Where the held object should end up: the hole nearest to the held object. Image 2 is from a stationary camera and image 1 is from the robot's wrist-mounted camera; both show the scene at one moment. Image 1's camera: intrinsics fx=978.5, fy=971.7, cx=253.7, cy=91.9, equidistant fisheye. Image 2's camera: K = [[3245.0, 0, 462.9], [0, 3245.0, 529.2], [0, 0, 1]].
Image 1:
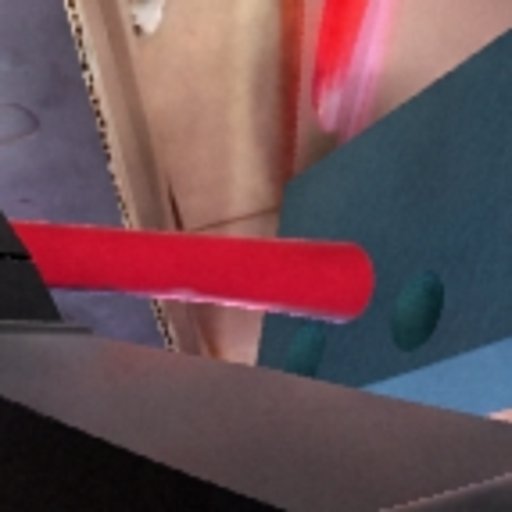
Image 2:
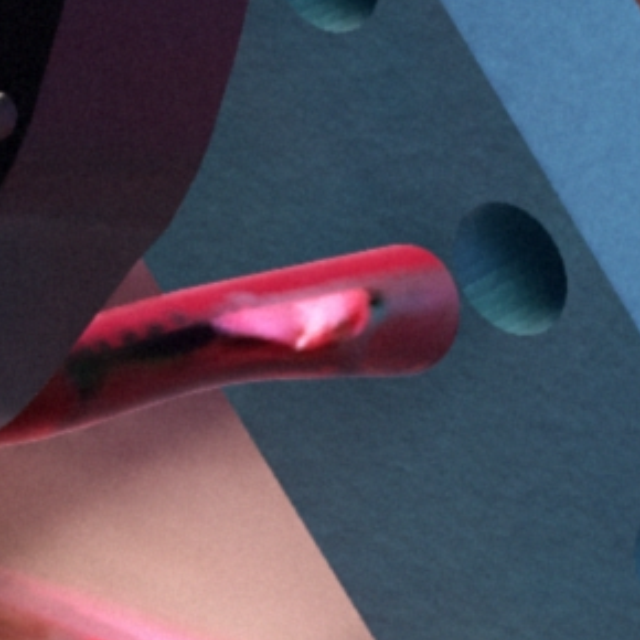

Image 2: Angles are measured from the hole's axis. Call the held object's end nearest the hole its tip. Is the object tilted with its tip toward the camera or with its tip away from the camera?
It's tilted 19° with its tip away from the camera.
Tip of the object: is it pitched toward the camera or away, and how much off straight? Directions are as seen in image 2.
Away, 19°
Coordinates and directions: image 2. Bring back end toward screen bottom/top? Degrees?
Toward screen bottom, 11°
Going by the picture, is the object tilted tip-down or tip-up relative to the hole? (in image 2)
tip-down
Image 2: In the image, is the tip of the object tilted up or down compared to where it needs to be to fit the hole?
down
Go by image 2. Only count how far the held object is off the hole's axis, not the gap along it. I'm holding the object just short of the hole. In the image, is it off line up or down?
up
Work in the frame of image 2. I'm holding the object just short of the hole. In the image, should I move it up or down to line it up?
down
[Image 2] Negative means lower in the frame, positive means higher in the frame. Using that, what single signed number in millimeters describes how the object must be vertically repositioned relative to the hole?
-2 mm
